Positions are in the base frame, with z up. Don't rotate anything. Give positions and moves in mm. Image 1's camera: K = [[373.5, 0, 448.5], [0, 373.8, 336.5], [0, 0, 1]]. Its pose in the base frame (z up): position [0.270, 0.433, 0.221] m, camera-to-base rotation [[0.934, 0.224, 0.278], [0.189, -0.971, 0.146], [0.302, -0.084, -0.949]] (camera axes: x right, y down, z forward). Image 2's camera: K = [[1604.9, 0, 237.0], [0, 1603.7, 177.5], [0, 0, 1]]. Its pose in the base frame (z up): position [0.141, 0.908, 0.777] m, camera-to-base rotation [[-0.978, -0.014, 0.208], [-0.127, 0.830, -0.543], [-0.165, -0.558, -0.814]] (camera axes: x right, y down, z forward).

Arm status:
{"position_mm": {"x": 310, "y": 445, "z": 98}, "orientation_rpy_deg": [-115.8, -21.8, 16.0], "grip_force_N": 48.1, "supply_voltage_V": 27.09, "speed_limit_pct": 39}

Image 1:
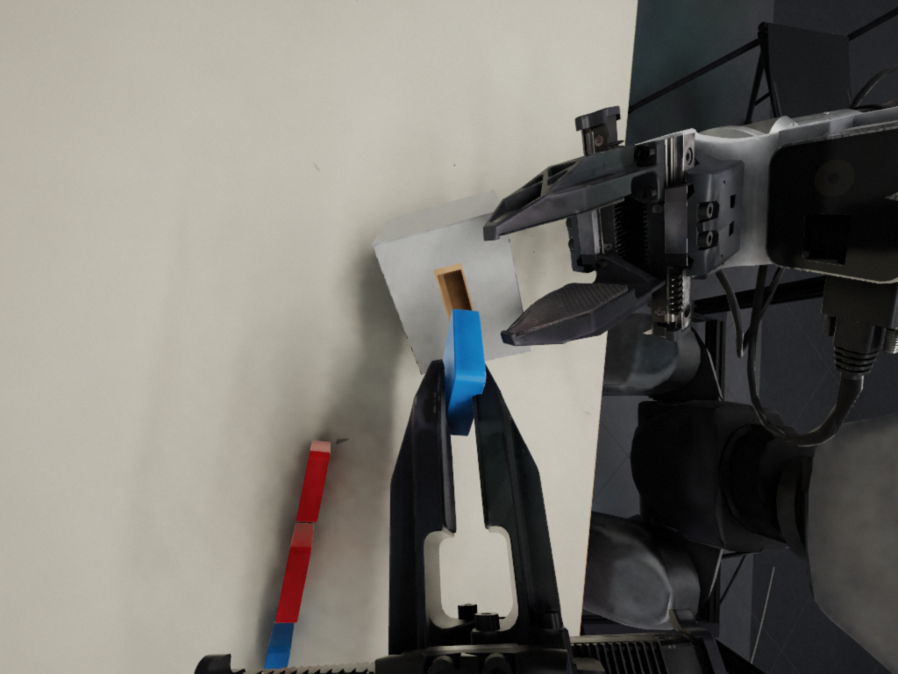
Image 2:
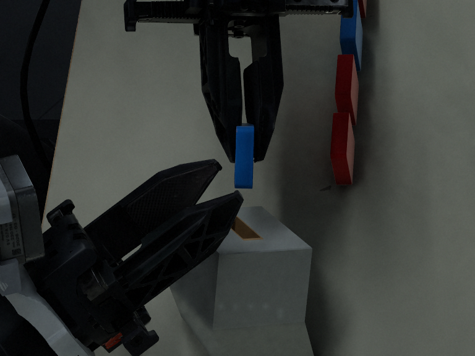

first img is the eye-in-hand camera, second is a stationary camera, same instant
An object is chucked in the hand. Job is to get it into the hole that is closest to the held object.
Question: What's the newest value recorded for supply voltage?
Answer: 27.09 V
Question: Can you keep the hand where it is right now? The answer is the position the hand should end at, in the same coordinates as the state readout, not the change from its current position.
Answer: {"x": 310, "y": 445, "z": 98}
